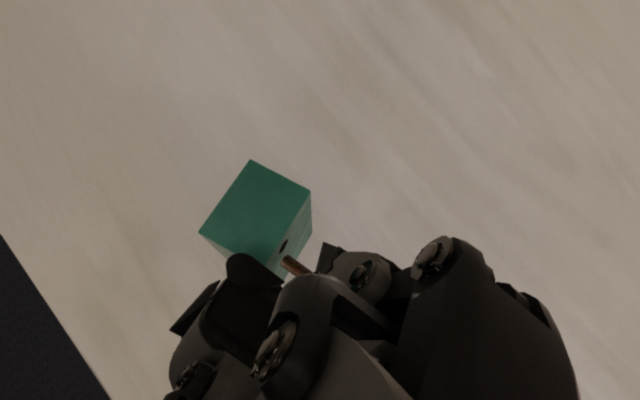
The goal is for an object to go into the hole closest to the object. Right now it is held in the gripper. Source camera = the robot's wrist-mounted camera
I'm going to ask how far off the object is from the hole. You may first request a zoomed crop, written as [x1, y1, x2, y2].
[240, 210, 340, 310]
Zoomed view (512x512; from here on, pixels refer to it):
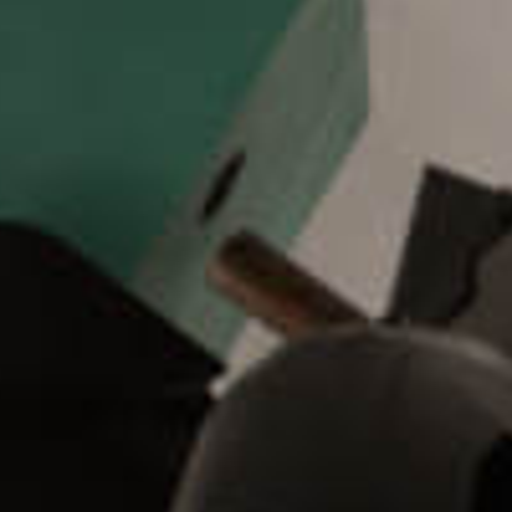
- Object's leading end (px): (223, 253)
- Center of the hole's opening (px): (222, 186)
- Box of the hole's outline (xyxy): [202, 154, 241, 219]
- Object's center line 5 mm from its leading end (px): (278, 292)
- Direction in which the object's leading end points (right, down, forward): [-0.81, -0.53, 0.25]
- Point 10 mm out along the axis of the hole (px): (340, 252)
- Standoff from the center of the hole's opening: 2.7 mm
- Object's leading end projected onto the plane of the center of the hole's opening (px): (192, 235)
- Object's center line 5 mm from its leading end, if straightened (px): (283, 286)
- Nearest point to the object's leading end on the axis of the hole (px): (253, 204)
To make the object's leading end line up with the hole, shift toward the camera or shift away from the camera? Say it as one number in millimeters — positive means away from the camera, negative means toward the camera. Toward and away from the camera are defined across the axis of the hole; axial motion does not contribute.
0.8
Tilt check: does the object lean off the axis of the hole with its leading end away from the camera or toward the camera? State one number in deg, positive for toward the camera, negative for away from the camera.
-4
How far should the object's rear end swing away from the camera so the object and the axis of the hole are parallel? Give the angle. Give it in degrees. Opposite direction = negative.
4
